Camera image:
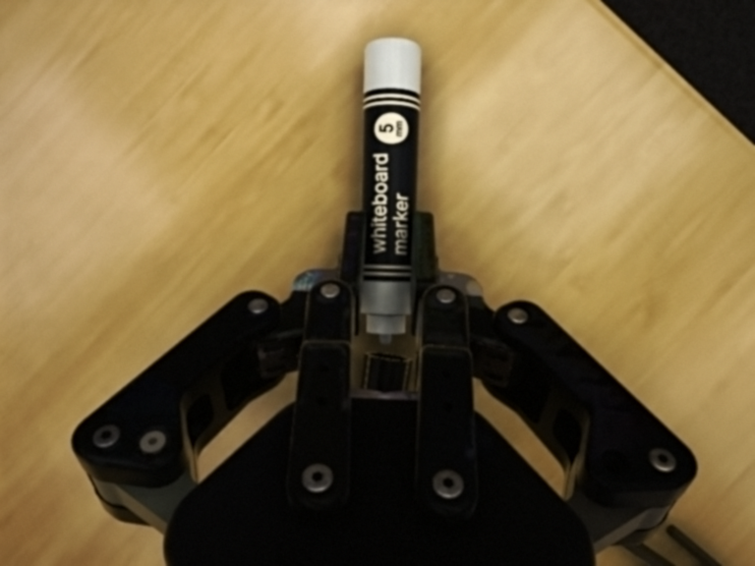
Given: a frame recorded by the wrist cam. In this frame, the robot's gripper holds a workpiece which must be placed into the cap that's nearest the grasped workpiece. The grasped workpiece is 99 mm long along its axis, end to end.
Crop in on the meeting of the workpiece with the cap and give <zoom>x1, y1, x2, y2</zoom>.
<zoom>270, 200, 440, 370</zoom>
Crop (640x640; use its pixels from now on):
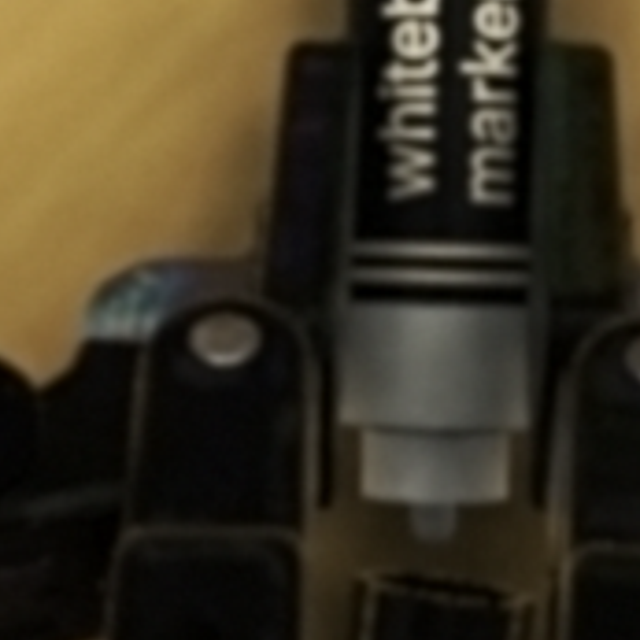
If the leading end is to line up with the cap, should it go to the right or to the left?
Right
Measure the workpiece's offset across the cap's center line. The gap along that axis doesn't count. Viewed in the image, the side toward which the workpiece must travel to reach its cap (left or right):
Right
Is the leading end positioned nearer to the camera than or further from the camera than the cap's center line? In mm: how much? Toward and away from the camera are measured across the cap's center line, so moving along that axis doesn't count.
Unclear from this view: somewhere between 11.0 mm nearer and 1.0 mm further. A closer look or another angle would help.
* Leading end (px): (433, 543)
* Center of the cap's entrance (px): (444, 587)
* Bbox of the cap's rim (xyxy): [371, 573, 518, 601]
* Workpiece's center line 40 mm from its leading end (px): (444, 93)
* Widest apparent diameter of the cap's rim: 149 px
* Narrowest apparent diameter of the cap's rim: 19 px
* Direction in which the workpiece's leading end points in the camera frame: [-0.03, 1.00, 0.01]
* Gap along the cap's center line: 3.9 mm
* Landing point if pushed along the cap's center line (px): (426, 586)
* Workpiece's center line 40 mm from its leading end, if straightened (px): (496, 97)
